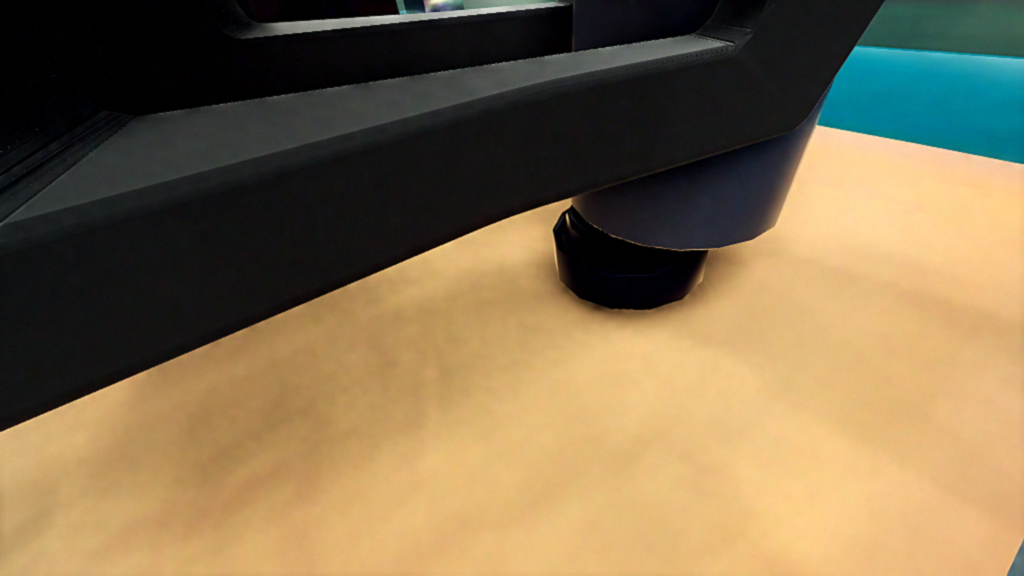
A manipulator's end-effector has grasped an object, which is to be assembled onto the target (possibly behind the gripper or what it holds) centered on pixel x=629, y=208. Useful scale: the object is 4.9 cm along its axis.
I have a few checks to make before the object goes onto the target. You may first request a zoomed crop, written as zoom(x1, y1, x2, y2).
zoom(450, 0, 840, 390)
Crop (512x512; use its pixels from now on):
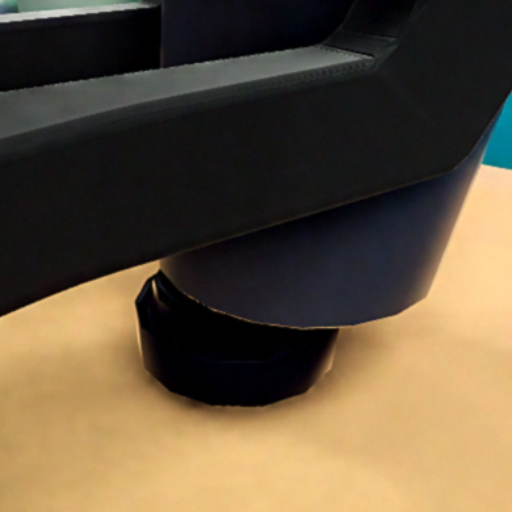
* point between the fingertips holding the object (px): (371, 47)
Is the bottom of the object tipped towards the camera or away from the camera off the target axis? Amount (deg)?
towards, 2 deg
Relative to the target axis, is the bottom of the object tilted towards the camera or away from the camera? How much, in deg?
towards, 2 deg
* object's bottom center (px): (287, 257)
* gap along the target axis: 2 mm
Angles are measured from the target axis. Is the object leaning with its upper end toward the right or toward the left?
Its upper end is leaning toward the right.
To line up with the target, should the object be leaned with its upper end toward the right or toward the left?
Its upper end should be leaned toward the left.
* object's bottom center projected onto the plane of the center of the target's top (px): (285, 269)
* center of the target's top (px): (235, 273)
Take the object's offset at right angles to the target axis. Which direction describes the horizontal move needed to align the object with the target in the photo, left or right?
Left
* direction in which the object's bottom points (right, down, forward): [0.07, 0.77, 0.64]
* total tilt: 4 deg
